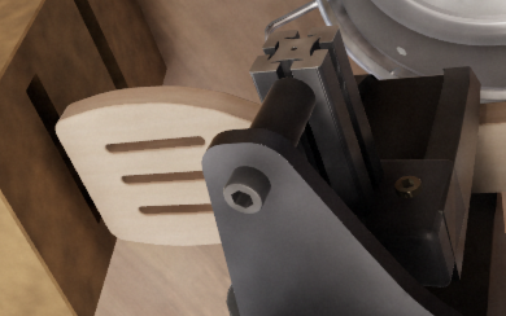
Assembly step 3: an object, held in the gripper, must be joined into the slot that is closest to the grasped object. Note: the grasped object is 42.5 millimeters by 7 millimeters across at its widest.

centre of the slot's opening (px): (68, 151)
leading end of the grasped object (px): (87, 174)
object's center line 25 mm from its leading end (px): (179, 168)
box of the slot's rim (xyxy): [25, 71, 105, 224]
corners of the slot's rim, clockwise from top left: (35, 71), (105, 203), (98, 224), (25, 91)
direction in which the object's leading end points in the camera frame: [-0.84, 0.11, 0.54]
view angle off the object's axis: 57 deg
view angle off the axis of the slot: 63 deg
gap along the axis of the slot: 5.2 mm
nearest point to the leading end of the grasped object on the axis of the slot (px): (87, 147)
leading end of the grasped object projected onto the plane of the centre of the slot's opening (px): (68, 177)
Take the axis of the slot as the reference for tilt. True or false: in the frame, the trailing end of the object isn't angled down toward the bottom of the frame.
False
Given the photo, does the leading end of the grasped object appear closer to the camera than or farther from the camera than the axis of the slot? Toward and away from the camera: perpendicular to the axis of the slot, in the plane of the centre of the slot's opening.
closer
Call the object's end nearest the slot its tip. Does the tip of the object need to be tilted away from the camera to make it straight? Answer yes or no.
no
